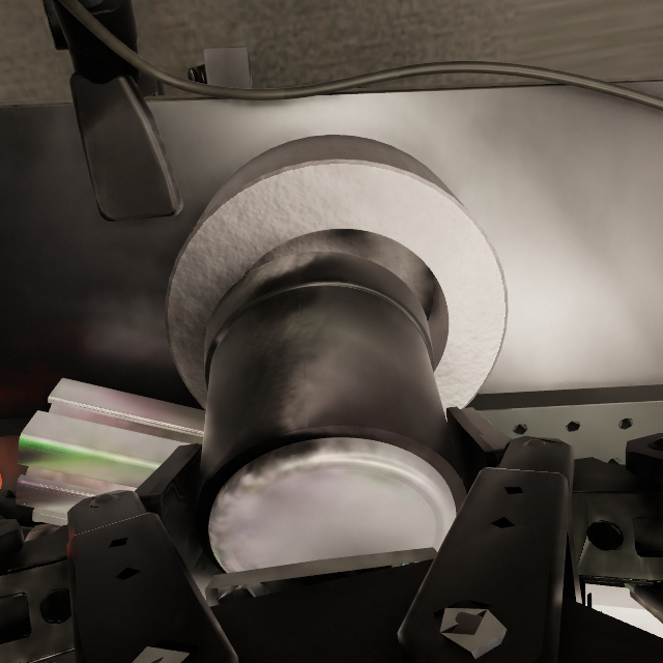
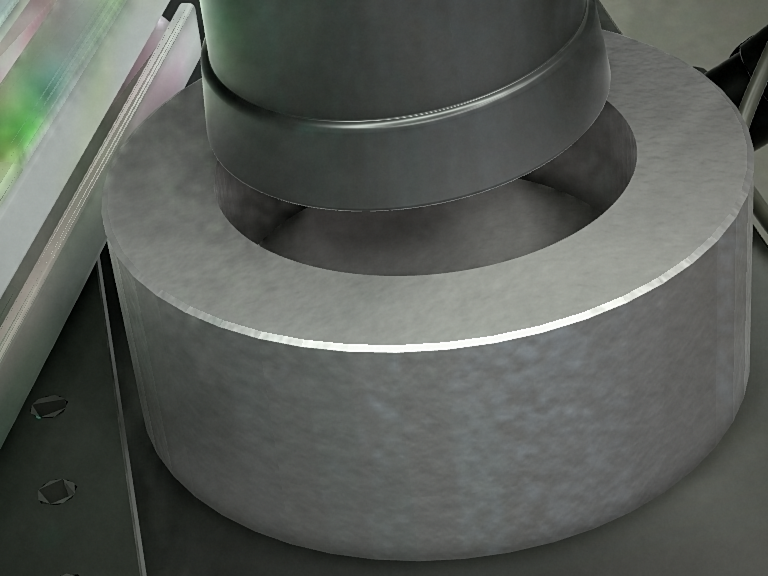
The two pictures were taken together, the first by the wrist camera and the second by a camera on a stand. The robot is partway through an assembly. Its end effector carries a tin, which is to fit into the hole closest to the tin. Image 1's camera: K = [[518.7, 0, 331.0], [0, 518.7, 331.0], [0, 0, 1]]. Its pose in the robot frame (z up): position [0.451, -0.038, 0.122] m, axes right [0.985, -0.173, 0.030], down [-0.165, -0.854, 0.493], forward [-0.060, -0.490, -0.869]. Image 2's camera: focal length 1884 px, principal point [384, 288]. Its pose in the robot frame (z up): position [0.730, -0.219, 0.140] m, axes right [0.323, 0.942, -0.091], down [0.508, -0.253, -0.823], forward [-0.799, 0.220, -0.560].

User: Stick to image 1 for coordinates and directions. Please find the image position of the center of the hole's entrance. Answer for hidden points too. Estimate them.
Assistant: [337, 335]
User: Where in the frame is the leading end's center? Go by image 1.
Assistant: [318, 352]
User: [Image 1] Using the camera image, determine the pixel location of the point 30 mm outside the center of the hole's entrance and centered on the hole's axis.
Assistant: [341, 385]
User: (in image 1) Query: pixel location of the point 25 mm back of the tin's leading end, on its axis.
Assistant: [321, 400]
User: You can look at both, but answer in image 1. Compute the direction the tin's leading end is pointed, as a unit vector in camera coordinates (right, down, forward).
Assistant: [-0.06, -0.55, 0.84]
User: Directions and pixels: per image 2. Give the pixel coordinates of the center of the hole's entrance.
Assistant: [423, 156]
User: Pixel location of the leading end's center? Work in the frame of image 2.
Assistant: [407, 96]
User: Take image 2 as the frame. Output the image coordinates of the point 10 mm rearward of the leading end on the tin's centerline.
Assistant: [399, 49]
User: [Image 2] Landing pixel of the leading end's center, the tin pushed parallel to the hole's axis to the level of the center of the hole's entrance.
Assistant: [411, 139]
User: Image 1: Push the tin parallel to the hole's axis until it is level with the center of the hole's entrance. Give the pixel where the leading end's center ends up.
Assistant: [318, 338]
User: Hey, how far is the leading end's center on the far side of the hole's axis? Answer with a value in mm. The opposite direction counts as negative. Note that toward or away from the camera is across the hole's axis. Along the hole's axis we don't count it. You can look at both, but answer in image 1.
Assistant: 1
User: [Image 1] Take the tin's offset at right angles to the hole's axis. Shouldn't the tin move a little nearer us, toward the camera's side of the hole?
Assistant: Yes
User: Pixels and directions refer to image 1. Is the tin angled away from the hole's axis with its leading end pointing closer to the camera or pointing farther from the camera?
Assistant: Closer
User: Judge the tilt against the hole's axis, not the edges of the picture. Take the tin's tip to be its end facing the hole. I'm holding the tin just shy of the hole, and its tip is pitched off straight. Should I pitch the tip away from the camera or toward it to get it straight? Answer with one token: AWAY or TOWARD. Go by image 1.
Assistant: AWAY
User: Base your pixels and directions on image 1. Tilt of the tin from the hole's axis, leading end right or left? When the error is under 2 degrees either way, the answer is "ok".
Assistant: ok
